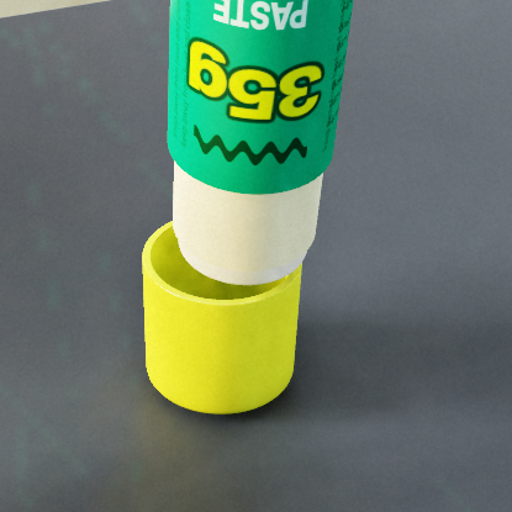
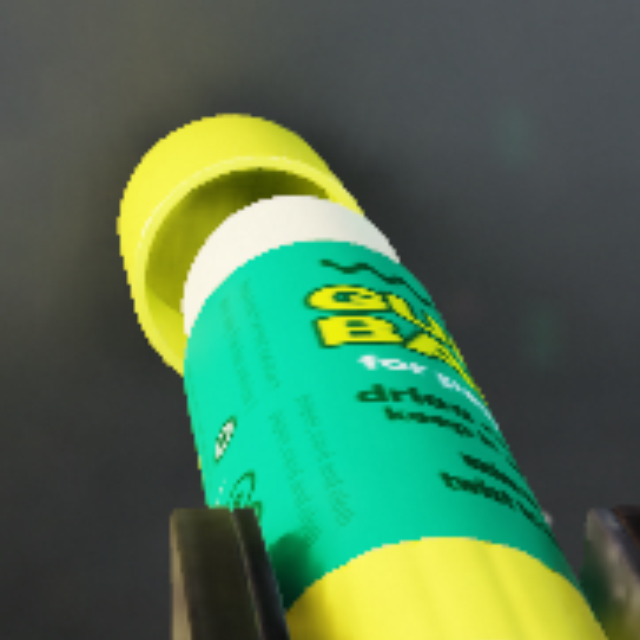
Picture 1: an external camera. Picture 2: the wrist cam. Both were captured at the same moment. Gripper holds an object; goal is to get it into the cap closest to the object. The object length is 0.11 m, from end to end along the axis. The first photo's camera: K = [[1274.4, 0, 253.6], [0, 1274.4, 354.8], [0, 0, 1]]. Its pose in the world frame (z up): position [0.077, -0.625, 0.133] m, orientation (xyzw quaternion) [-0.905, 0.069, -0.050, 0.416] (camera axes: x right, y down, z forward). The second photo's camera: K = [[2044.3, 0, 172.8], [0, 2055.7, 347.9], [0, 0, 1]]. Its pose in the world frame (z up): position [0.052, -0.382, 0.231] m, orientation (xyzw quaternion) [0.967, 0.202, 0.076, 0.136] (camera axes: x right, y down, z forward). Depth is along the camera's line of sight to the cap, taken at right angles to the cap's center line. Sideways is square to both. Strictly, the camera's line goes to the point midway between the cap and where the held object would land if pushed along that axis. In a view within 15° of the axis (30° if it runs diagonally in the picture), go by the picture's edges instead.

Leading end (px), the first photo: [242, 243]
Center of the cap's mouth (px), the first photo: [222, 255]
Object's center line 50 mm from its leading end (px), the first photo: [260, 10]
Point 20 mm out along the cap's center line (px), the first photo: [224, 166]
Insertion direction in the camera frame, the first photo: [-0.03, 0.76, 0.65]
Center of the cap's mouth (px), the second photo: [255, 278]
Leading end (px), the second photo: [289, 290]
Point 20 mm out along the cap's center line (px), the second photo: [278, 324]
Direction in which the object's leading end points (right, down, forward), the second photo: [-0.07, -0.38, 0.92]
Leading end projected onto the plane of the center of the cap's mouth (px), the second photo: [287, 285]
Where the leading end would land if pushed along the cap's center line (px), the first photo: [242, 252]
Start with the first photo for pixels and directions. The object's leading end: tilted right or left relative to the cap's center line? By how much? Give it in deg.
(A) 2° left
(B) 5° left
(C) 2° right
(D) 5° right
A
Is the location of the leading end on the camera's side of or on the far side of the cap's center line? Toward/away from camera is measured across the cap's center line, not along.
Far side
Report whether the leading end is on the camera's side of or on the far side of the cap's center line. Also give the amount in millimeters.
Far side, 1.3 mm
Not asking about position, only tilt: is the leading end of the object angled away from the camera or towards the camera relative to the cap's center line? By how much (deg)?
Away, 5°
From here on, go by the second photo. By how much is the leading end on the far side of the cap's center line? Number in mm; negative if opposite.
2.8
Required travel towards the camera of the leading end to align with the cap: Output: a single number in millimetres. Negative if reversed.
2.8
